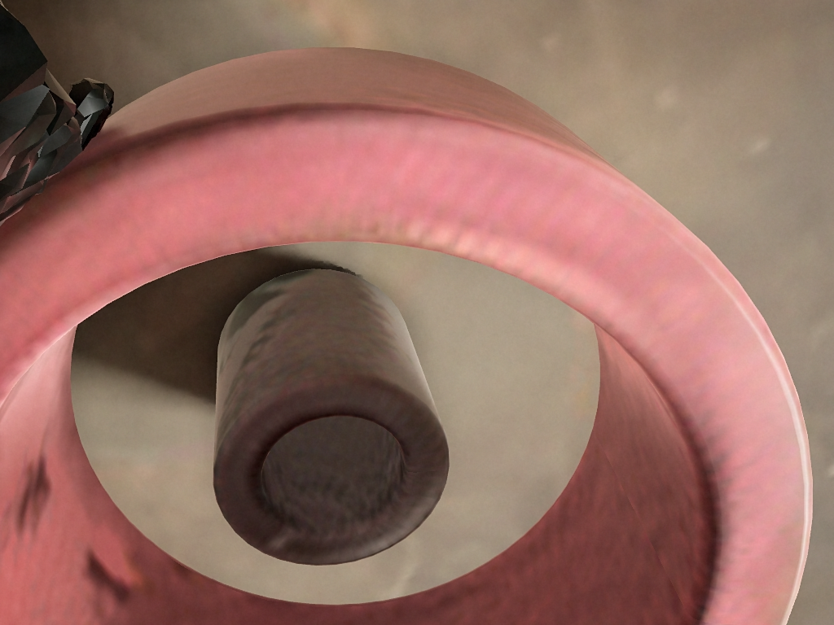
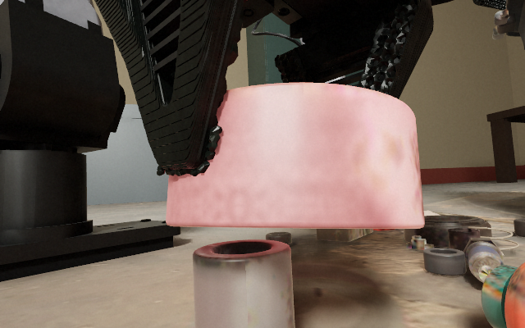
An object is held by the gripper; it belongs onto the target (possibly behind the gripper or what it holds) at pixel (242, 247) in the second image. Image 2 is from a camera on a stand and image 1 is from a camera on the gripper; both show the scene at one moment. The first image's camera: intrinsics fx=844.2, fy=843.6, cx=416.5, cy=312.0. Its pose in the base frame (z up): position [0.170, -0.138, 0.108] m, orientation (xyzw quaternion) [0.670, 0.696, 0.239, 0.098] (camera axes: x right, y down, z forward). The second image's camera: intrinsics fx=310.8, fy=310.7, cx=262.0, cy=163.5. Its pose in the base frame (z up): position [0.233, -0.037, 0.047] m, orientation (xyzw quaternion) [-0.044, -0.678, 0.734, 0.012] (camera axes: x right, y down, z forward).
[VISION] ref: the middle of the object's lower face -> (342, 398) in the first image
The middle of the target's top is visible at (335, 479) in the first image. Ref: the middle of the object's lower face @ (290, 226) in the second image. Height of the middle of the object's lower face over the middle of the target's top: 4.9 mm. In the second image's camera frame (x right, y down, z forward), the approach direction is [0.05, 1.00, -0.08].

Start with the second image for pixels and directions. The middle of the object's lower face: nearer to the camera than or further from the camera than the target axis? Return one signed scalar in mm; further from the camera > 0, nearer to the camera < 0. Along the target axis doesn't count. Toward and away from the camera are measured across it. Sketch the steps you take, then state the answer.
The second image: leading end at (290, 226), target at (242, 247)
The first image: leading end at (342, 398), target at (335, 479)
Let g be the gap along the axis, d the offset away from the second image's camera, and s the offset to the right in the second image
s ≈ 14.3 mm
In the second image it looks 4.9 mm out along the axis: 0.98 g + 0.18 d - 0.01 s = 4.9
In the first image it looks 2.0 mm across the axis (right is positive): -0.97 d + 0.24 s = 2.0
Solving: g = 4.9 mm, d = 1.5 mm
Answer: 1.5

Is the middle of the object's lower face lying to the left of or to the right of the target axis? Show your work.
Leading end at (290, 226), target at (242, 247)
Gap along the axis ≈ 4.9 mm
Pushed straight on, it lands at (291, 243)
Its miss has a component of 49.6 px to the right
Scale that way ≈ 3.46 px/mm
Offset = 49.6 / 3.46 = 14.3 mm
Answer: right

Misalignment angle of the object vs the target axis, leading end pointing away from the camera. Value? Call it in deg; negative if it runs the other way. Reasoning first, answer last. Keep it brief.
If it were straight, the object would be seen about 83° from end-on
It's seen about 90° from end-on
Its rear end leans 90 - 83 = 7° further from the camera, so its leading end points nearer to the camera
Answer: -7

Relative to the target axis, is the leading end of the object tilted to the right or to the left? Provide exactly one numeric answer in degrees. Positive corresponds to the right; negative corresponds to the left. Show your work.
Leading end at (290, 226)
20 mm back along its center line: (290, 159)
If it were straight, that would be at (286, 158)
The difference has a component of 3.8 px to the right
At about 3.32 px/mm, that's 3.8 / 3.32 = 1.1 mm
Its rear end leans asin(1.1 / 20) = 3° that way, so its leading end points to the left
Answer: -3
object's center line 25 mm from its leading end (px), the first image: (342, 561)
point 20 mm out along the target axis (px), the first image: (356, 612)
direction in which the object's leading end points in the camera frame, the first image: [-0.08, -0.40, 0.91]
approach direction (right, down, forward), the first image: [-0.18, -0.46, 0.87]
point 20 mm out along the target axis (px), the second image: (239, 177)
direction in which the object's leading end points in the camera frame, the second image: [-0.01, 0.98, -0.19]
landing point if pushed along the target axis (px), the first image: (337, 373)
